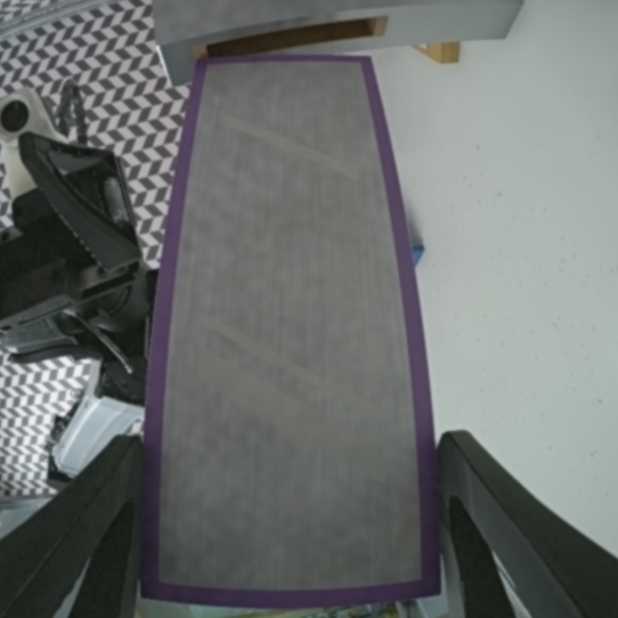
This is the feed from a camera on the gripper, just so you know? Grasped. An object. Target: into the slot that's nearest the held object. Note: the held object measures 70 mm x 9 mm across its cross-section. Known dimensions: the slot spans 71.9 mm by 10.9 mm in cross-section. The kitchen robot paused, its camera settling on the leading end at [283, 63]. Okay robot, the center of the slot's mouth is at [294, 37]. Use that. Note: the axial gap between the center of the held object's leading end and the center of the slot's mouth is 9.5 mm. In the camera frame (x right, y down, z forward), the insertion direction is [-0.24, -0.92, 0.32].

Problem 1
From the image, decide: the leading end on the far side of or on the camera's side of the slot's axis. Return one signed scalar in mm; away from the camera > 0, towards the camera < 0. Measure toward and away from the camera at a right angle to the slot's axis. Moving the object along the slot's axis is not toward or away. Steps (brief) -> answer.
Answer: Leading end at [283, 63], slot at [294, 37]
Gap along the axis ≈ 9.5 mm
Pushed straight in, it lands at [278, 47]
Its miss has a component of 4.3 px away from the camera
Scale that way ≈ 1.65 px/mm
Offset = 4.3 / 1.65 = 2.6 mm
So: +2.6
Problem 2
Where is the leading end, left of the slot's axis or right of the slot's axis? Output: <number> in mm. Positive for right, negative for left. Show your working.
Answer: Leading end at [283, 63], slot at [294, 37]
Gap along the axis ≈ 9.5 mm
Pushed straight in, it lands at [278, 47]
Its miss has a component of 18.3 px left
Scale that way ≈ 2.41 px/mm
Offset = 18.3 / 2.41 = 7.6 mm
So: -7.6
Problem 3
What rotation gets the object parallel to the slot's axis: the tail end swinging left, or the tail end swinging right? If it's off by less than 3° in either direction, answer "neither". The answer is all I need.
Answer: Right
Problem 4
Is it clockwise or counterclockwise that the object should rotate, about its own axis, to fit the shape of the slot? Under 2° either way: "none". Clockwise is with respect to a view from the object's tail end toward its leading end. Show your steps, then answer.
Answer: Across its leading end, its midline runs from [198, 66] to [369, 64]
Matched to the slot, that would run from [198, 67] to [369, 63]
So it's rolled about 1° clockwise
So: none
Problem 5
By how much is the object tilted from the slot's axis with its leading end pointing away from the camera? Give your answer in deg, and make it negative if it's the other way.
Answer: +13
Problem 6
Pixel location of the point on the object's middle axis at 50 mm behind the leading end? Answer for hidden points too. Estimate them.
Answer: [285, 153]
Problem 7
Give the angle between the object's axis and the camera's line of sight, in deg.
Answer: 37°
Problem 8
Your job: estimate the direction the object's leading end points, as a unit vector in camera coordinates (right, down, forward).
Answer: [-0.01, -0.88, 0.48]
